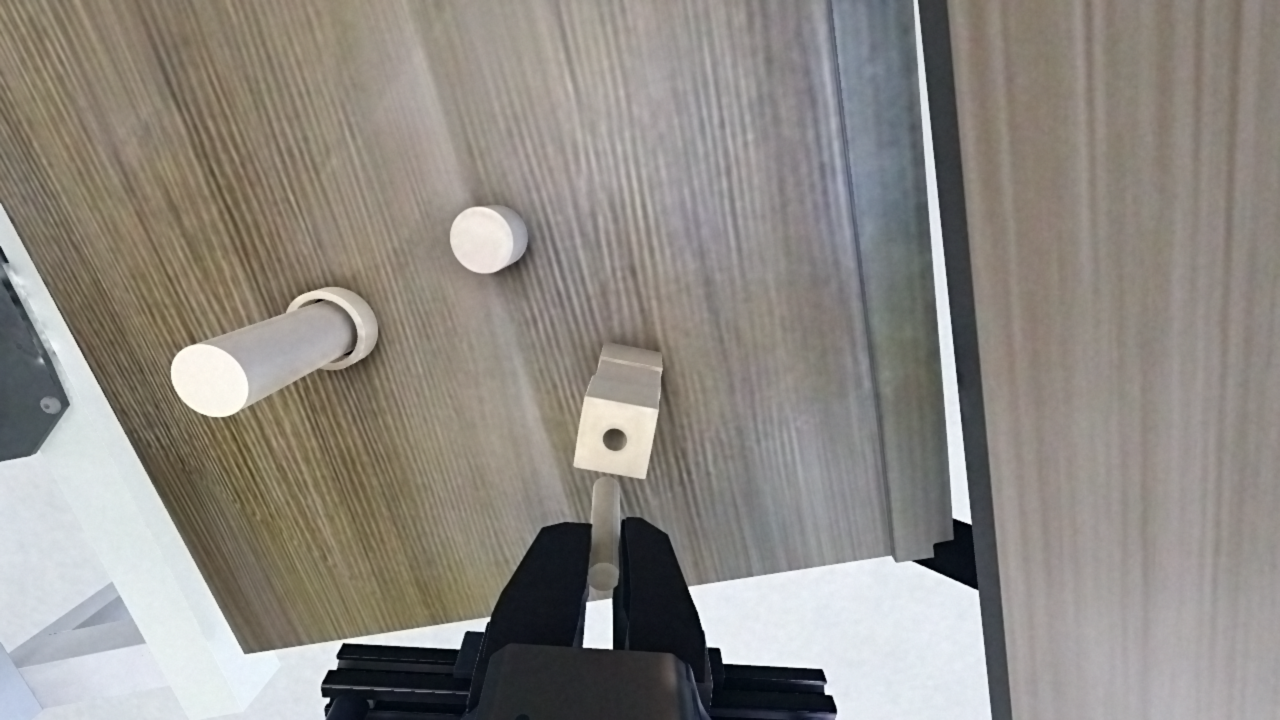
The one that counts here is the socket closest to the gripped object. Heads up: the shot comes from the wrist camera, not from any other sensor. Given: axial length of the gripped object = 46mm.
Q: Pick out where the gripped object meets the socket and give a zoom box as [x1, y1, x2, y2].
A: [510, 380, 680, 550]
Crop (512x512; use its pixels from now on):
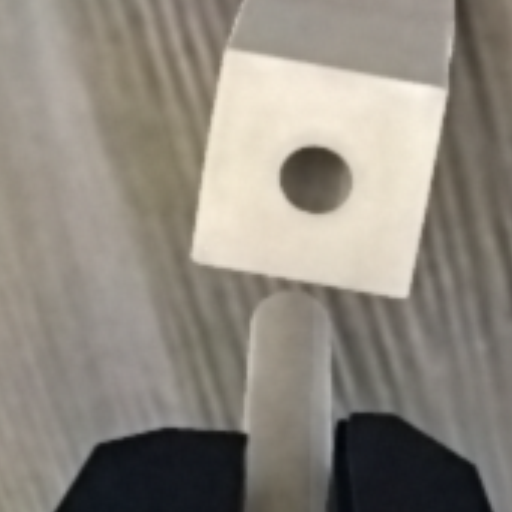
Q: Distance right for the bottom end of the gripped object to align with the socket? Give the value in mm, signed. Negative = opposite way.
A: 0.2
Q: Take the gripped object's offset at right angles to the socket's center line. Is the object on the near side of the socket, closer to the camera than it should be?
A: No
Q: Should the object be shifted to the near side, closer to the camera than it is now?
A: Yes
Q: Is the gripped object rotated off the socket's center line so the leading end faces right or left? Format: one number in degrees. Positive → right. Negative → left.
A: -4
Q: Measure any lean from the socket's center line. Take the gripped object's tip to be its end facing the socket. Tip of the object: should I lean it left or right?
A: Right.
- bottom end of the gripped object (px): (290, 324)
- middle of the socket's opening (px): (315, 180)
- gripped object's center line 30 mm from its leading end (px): (285, 481)
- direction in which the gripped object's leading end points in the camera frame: [-0.04, -0.27, 0.96]
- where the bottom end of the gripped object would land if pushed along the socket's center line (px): (312, 194)
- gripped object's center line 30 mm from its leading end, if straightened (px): (262, 487)
